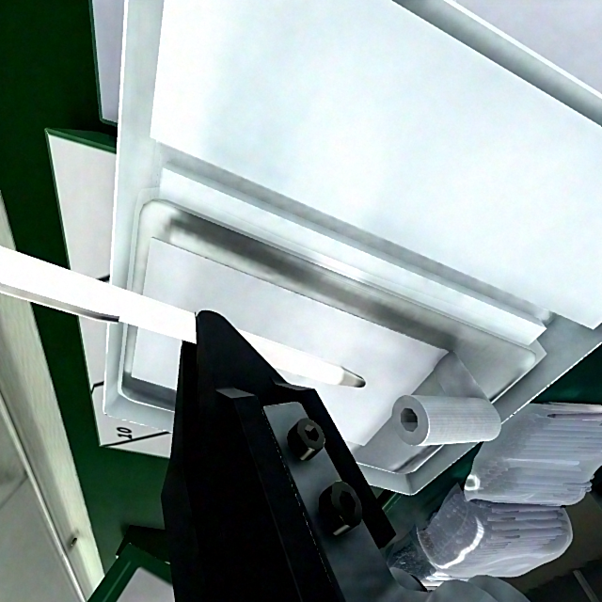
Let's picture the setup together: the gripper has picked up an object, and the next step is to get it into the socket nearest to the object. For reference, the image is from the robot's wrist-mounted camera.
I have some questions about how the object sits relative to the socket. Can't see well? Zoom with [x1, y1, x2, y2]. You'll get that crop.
[290, 320, 470, 500]
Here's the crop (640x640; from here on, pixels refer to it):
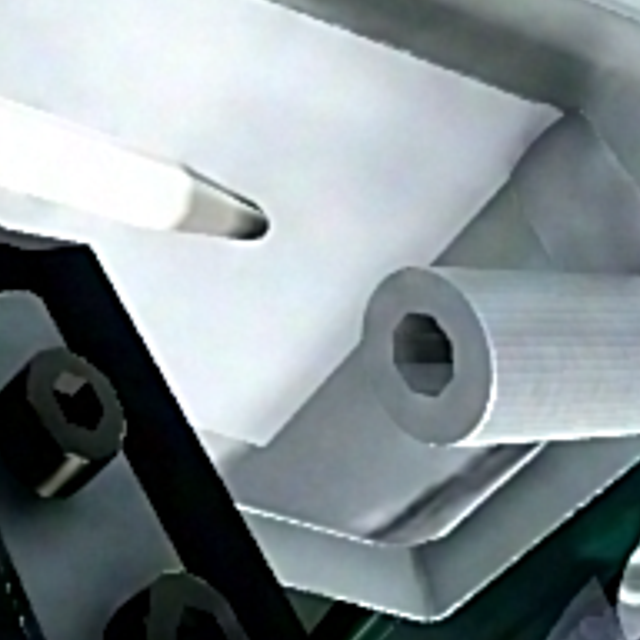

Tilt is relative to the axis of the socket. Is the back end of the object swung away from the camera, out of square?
No

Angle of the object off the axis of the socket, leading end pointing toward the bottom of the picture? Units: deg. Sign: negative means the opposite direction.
+10
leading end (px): [260, 225]
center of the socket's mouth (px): [422, 353]
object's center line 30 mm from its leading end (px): [36, 152]
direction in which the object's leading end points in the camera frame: [0.81, 0.37, 0.45]
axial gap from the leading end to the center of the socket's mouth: 26.6 mm
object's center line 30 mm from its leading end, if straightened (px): [12, 210]
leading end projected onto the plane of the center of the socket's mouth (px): [434, 236]
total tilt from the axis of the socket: 12°
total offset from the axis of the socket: 13.8 mm
